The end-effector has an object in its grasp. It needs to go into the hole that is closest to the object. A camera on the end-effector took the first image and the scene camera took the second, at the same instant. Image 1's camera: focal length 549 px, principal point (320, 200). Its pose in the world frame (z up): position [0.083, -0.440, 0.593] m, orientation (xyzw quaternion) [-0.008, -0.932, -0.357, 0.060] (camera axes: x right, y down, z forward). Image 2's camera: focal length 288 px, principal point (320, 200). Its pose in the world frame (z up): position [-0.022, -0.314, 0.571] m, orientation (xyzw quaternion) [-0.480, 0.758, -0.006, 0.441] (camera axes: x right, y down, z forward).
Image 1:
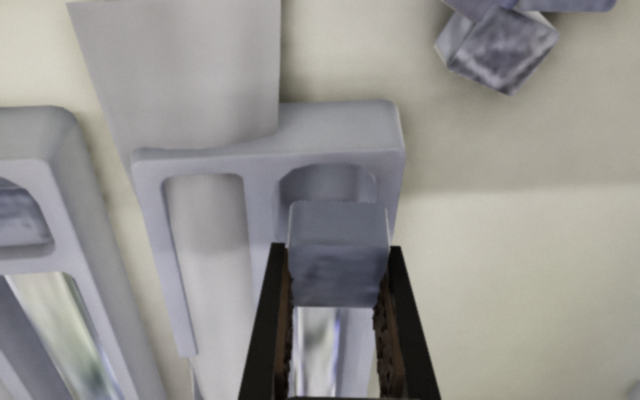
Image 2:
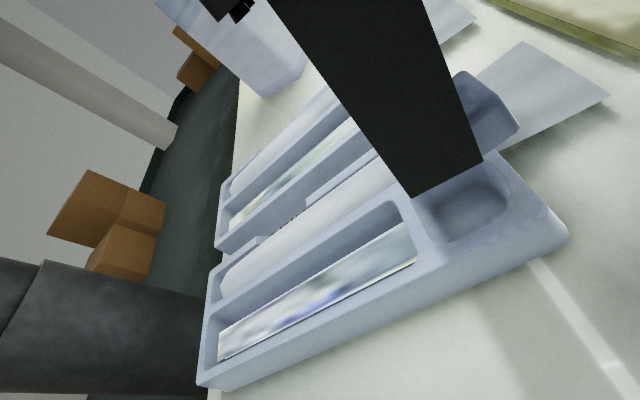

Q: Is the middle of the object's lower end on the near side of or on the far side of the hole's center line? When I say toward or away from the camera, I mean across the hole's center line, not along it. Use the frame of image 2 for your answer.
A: far side

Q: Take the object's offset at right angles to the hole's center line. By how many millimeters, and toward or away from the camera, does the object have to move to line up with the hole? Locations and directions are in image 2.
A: 0.7 mm toward the camera.

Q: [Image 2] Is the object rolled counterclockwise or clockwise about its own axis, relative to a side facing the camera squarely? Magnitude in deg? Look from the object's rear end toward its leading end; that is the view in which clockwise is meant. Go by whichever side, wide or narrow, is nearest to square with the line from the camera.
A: clockwise, 1°

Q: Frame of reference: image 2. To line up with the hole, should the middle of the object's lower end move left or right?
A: left

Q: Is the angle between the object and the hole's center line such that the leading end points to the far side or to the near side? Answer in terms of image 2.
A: near side

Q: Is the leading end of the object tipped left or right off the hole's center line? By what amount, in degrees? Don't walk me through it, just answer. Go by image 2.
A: right, 6°
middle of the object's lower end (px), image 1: (335, 232)
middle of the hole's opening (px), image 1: (325, 211)
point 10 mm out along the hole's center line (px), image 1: (329, 230)
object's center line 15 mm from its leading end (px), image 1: (336, 273)
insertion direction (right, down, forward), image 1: [-0.12, -0.66, 0.74]
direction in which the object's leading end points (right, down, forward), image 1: [0.01, -0.74, 0.67]
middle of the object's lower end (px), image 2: (463, 141)
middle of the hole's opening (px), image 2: (452, 198)
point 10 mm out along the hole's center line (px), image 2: (443, 188)
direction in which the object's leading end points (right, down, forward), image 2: [0.75, 0.46, 0.48]
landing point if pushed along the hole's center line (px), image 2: (485, 176)
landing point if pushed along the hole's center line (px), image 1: (324, 175)
